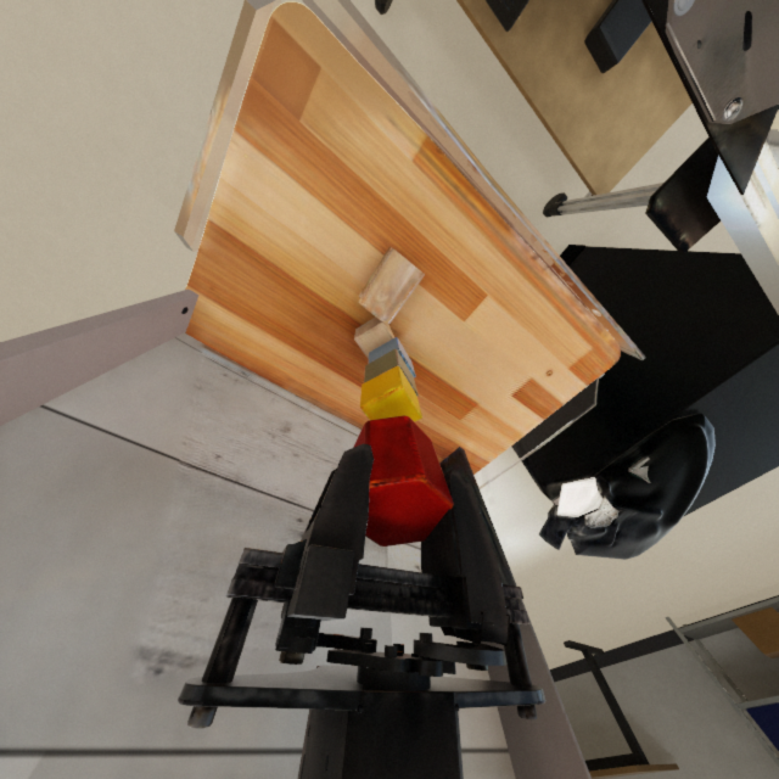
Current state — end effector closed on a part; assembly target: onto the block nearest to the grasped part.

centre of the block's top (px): (391, 413)
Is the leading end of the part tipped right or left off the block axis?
left
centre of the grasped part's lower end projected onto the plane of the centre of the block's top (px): (389, 416)
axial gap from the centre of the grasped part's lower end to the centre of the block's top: 26 mm
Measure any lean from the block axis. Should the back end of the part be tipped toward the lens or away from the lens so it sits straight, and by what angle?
Away from the lens, 3°
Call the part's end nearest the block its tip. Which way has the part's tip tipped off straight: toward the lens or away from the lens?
Away from the lens, by 3°.
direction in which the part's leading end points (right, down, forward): [-0.08, -0.46, 0.88]
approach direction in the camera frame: [-0.05, -0.52, 0.86]
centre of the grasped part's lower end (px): (391, 446)
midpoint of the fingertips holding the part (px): (400, 468)
